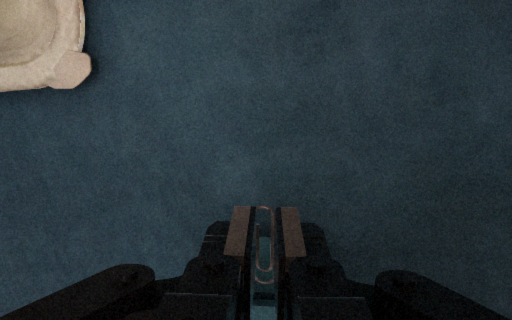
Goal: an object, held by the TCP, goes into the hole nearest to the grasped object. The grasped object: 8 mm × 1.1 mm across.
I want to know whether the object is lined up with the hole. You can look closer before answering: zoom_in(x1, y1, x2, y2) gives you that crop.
zoom_in(200, 200, 320, 320)
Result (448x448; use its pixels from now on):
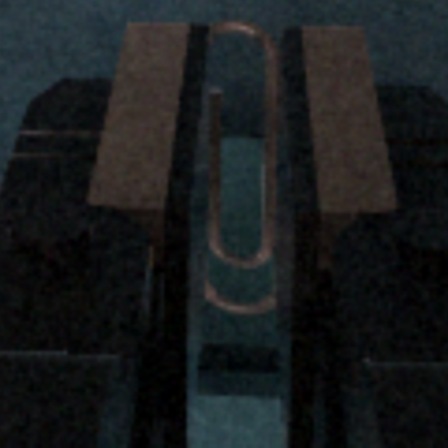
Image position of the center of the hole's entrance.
(241, 358)
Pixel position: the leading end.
(239, 314)
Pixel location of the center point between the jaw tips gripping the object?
(243, 171)
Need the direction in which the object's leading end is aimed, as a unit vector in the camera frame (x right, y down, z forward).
[0.00, 0.93, 0.36]
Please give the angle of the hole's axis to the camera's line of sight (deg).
56°
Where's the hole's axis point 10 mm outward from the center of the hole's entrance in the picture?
(232, 259)
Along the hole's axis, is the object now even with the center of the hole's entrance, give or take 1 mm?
no
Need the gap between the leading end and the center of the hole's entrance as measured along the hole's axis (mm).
4.5 mm
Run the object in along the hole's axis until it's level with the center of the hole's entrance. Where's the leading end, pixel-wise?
(243, 358)
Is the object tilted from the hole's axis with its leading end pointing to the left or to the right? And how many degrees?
left, 5°
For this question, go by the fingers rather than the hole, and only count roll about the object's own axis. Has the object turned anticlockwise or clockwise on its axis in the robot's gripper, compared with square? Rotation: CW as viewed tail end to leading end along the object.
clockwise
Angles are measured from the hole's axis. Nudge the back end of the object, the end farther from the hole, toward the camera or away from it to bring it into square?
Away from it
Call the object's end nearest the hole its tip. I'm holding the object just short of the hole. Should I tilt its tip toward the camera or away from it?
Toward the camera.
